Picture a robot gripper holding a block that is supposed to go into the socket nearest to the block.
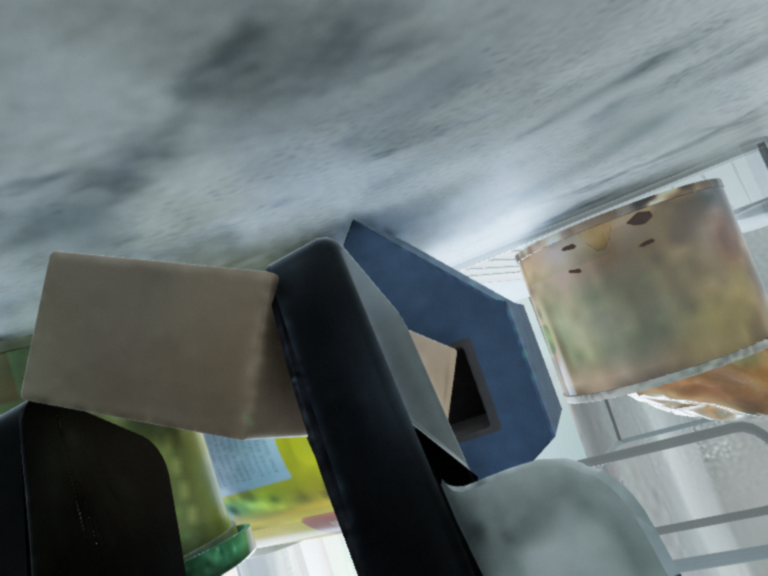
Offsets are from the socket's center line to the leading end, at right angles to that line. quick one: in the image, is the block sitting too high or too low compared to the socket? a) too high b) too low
a

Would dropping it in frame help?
Yes

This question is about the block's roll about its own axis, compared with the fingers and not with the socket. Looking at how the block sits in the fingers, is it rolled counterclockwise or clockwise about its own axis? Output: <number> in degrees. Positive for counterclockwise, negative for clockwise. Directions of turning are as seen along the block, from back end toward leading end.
-35

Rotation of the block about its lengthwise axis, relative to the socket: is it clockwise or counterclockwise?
clockwise

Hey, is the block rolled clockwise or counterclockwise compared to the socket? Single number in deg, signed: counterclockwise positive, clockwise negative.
-26

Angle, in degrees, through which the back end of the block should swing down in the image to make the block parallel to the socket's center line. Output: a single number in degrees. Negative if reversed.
8

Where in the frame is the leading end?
[389, 380]

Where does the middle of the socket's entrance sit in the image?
[416, 406]

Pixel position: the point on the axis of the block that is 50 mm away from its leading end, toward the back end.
[267, 359]

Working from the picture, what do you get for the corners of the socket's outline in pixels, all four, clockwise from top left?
[345, 386], [462, 345], [491, 426], [371, 464]

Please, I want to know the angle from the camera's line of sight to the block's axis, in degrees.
18 degrees

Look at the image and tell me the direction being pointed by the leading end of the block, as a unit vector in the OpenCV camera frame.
[0.31, 0.17, 0.94]

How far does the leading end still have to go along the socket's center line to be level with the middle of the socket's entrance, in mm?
Hard to tell from nearly end-on: roughly 7 to 24 mm. A look from the side would help.

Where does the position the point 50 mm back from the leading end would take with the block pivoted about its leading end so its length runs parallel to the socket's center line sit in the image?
[282, 414]

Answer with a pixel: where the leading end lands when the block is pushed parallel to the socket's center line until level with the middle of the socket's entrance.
[415, 371]
